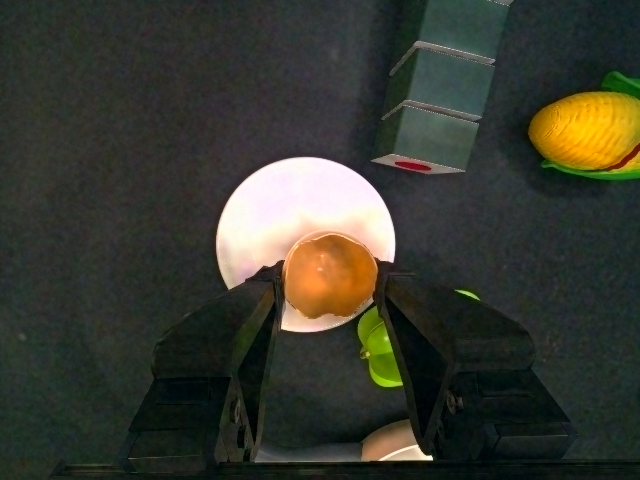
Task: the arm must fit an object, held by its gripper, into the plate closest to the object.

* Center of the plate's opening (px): [306, 249]
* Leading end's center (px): [320, 253]
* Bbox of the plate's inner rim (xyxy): [224, 167, 384, 324]
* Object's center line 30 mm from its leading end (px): [331, 281]
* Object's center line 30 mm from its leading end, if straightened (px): [326, 269]
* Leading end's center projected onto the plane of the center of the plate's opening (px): [319, 251]
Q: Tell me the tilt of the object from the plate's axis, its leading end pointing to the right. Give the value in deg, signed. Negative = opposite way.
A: -4
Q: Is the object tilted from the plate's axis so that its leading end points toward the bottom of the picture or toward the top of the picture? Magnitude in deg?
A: Up, 11°
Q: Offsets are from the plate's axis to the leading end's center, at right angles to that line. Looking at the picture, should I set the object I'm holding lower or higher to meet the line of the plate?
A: higher
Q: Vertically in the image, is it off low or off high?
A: Low
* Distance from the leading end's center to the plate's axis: 7.3 mm
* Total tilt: 12°
